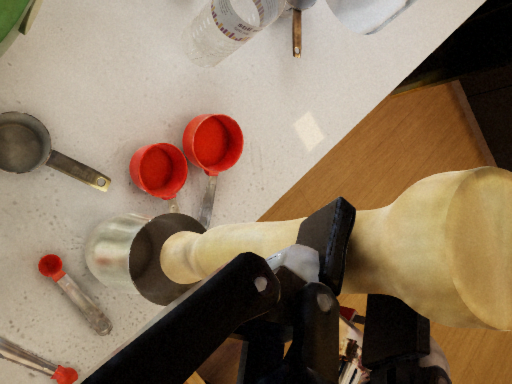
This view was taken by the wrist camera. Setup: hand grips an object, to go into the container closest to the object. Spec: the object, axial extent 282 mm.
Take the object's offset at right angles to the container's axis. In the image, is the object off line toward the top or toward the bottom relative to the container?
Toward the top
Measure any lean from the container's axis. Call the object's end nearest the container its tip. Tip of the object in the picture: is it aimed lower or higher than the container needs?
lower
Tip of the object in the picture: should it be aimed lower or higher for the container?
higher
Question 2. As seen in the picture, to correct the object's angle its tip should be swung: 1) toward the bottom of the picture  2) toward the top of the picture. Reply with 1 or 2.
2
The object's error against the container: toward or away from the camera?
Toward
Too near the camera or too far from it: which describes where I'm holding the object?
Too near the camera.
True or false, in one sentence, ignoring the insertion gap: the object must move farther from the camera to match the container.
True, it must move farther from the camera.
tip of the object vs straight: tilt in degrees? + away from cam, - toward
+10°
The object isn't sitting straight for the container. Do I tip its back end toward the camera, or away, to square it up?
Away
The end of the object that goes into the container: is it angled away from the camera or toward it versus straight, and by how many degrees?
Away from the camera, 10°
